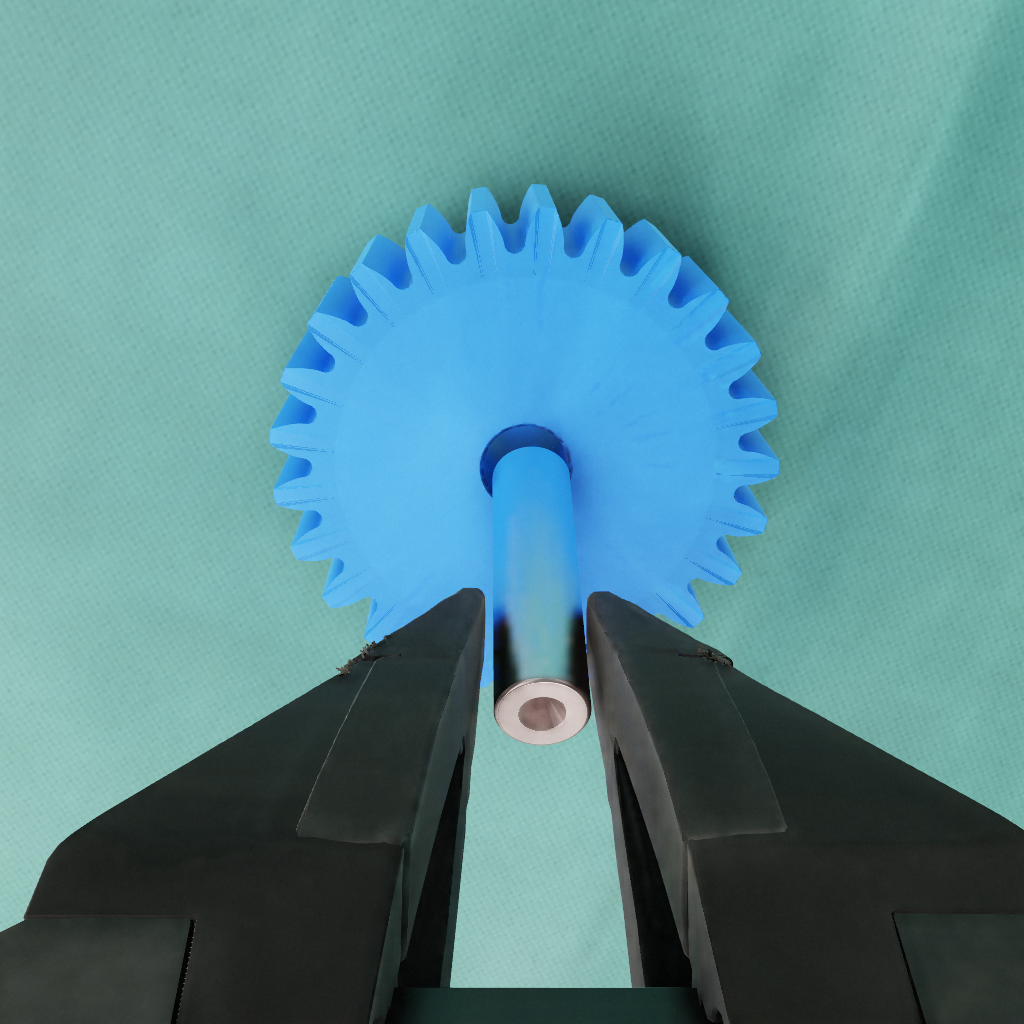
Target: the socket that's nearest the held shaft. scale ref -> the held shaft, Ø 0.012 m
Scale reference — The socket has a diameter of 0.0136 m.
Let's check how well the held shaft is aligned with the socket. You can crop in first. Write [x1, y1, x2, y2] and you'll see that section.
[300, 340, 620, 660]
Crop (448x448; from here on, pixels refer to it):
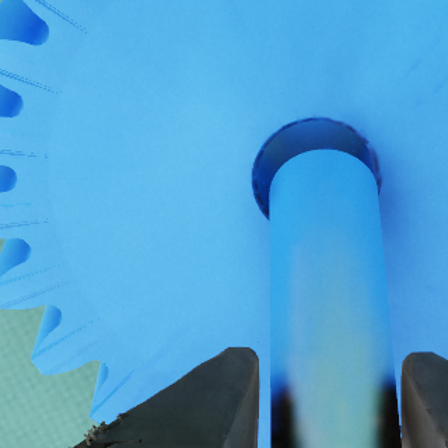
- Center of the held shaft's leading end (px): (323, 191)
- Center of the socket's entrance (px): (316, 179)
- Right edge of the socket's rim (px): (376, 172)
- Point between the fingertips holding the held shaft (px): (330, 379)
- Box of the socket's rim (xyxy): [256, 122, 376, 235]
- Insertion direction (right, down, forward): [-0.02, -0.37, 0.93]
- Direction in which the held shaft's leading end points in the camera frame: [-0.02, -0.60, 0.80]
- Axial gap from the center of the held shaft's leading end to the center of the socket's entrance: 4.1 mm
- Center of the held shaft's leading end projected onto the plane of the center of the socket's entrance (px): (322, 179)

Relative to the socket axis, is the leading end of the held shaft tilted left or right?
Right

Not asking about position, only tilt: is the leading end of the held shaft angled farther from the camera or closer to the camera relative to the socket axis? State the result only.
Closer

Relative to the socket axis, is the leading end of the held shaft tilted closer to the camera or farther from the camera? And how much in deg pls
Closer, 15°

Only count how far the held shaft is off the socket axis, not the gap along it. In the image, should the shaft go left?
Yes
